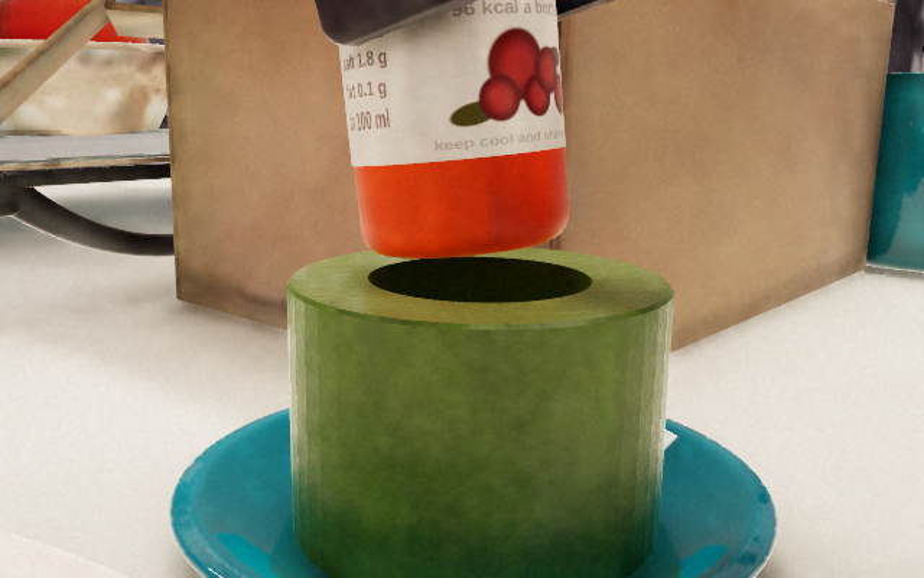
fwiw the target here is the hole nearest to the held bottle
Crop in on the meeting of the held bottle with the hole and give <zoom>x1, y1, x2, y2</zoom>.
<zoom>250, 0, 670, 420</zoom>
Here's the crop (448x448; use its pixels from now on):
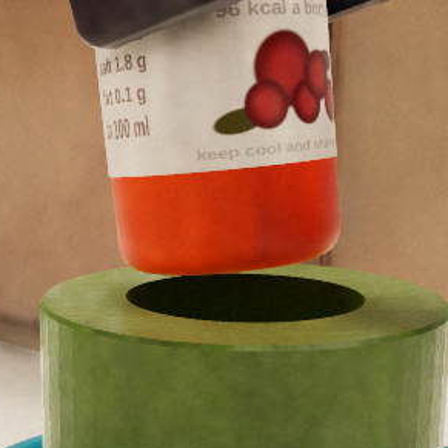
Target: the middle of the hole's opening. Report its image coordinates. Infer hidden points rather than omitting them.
[245, 295]
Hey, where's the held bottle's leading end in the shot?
[231, 261]
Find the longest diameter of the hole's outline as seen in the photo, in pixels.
239
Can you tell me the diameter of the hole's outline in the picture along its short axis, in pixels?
49
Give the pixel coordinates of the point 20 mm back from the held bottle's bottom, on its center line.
[219, 128]
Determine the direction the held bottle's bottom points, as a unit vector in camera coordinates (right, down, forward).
[0.09, 0.98, 0.18]
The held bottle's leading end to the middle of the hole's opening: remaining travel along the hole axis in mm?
5 mm
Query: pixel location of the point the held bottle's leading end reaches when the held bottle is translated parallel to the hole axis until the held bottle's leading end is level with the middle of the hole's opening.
[230, 291]
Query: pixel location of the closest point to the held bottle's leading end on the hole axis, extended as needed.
[246, 264]
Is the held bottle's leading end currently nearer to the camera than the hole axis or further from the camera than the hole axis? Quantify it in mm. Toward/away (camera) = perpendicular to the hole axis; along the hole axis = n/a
3 mm further
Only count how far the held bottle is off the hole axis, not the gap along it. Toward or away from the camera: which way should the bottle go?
Toward the camera
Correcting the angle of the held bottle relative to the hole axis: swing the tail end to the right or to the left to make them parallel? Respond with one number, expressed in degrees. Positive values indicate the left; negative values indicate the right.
-6
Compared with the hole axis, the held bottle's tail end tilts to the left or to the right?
left
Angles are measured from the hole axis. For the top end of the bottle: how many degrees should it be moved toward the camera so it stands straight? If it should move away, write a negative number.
+2°
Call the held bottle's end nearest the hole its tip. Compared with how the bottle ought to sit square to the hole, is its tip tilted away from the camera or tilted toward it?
Toward it
